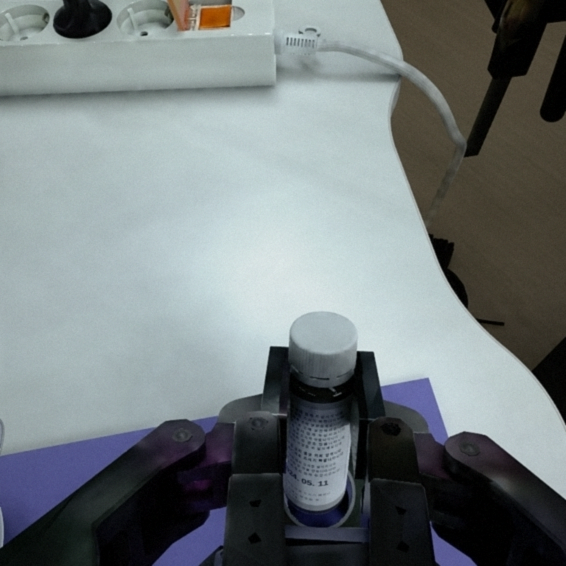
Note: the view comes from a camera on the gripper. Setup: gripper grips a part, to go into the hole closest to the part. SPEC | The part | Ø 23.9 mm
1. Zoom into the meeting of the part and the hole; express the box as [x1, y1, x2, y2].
[140, 256, 450, 566]
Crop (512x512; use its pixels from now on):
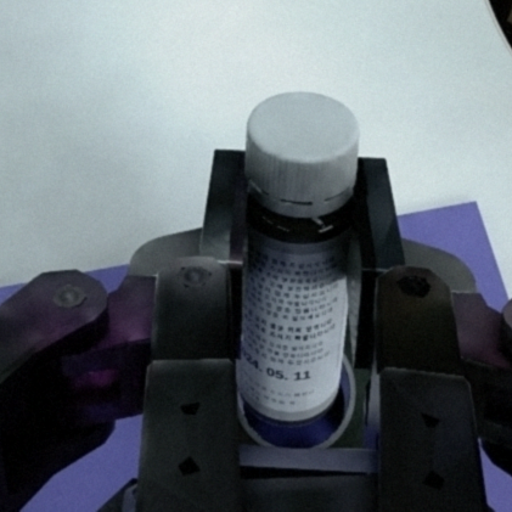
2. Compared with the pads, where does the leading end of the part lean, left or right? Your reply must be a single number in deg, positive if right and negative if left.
0
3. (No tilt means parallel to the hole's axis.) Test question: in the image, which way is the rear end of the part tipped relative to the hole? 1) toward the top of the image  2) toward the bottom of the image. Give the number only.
1
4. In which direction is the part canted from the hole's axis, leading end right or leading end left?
Left
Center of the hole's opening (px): [293, 388]
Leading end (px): [287, 384]
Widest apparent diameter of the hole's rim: 117 px
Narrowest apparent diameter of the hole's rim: 110 px
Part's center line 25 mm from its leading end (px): [291, 313]
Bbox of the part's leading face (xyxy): [237, 342, 337, 430]
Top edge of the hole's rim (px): [291, 331]
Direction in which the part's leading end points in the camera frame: [-0.01, 0.83, 0.56]
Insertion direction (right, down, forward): [0.04, 0.50, 0.86]
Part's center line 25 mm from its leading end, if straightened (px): [288, 363]
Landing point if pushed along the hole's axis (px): [287, 390]
